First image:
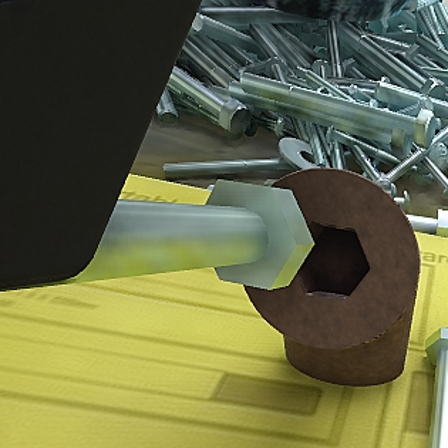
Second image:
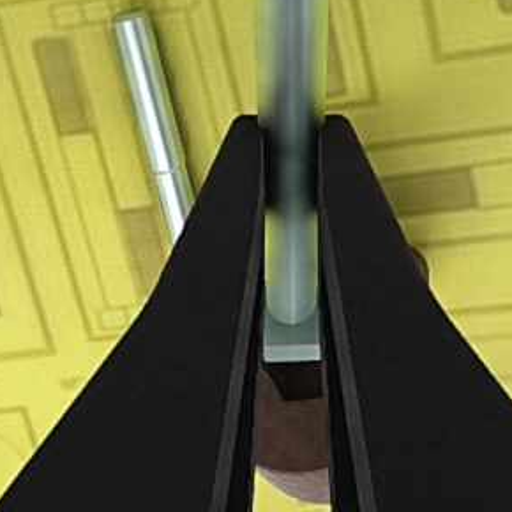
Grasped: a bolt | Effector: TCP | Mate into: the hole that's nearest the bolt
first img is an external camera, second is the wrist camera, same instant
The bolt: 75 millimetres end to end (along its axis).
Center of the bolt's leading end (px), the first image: (269, 235)
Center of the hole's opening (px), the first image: (329, 261)
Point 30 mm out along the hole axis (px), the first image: (274, 259)
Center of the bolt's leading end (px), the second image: (291, 319)
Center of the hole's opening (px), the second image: (302, 353)
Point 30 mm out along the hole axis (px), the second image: (252, 281)
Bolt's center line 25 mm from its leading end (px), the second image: (291, 219)
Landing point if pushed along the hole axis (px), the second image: (325, 369)
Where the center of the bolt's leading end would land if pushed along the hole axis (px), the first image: (312, 243)

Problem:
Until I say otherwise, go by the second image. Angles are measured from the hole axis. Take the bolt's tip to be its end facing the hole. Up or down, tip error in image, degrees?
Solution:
Down 8°

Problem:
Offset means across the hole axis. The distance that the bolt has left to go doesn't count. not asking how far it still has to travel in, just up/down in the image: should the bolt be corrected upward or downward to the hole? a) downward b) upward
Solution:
b

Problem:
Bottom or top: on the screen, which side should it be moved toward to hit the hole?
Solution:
top
